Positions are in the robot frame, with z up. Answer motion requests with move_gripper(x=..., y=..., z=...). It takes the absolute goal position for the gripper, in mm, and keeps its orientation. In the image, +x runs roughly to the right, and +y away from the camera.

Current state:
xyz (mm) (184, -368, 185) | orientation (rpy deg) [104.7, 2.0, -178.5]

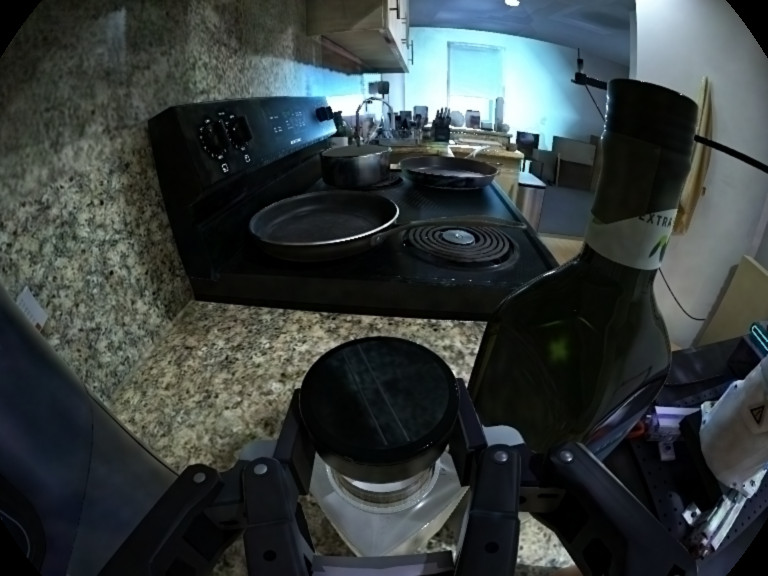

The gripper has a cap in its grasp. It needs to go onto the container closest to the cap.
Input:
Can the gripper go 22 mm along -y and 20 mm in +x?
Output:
move_gripper(x=204, y=-390, z=185)

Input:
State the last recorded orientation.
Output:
[104.7, 2.0, -178.5]
